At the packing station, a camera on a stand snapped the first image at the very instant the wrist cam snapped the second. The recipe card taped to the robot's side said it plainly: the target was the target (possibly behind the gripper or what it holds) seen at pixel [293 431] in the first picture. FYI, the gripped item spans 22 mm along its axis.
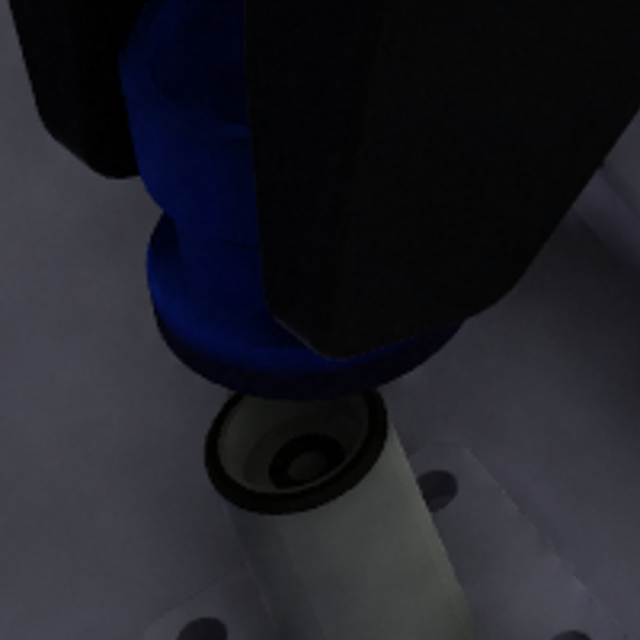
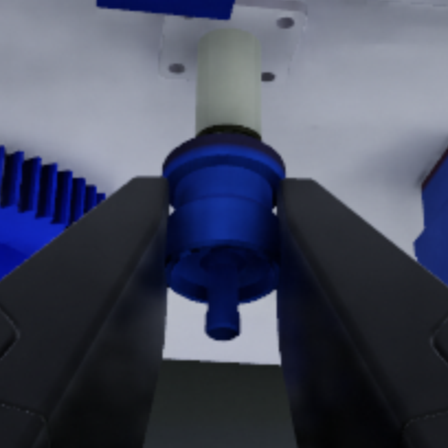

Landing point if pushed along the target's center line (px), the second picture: (223, 129)
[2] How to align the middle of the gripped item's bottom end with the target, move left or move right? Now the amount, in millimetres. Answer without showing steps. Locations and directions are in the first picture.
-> Left, 3.3 mm
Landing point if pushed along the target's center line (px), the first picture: (350, 374)
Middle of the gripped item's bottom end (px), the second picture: (223, 168)
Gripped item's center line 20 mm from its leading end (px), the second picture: (222, 315)
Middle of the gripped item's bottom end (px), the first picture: (318, 296)
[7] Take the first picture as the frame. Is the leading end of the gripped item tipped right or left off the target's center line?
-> Left
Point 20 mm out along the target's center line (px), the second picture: (227, 295)
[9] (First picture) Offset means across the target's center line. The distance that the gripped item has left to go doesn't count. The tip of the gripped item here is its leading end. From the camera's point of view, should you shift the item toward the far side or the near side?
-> The near side
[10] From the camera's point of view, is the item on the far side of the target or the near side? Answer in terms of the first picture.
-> The far side
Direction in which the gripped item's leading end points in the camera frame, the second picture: [0.02, -0.79, 0.61]
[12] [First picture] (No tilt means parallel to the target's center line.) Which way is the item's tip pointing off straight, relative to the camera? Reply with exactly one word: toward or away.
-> toward
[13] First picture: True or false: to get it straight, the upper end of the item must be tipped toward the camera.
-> True
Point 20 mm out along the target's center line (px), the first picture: (169, 138)
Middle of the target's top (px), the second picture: (228, 145)
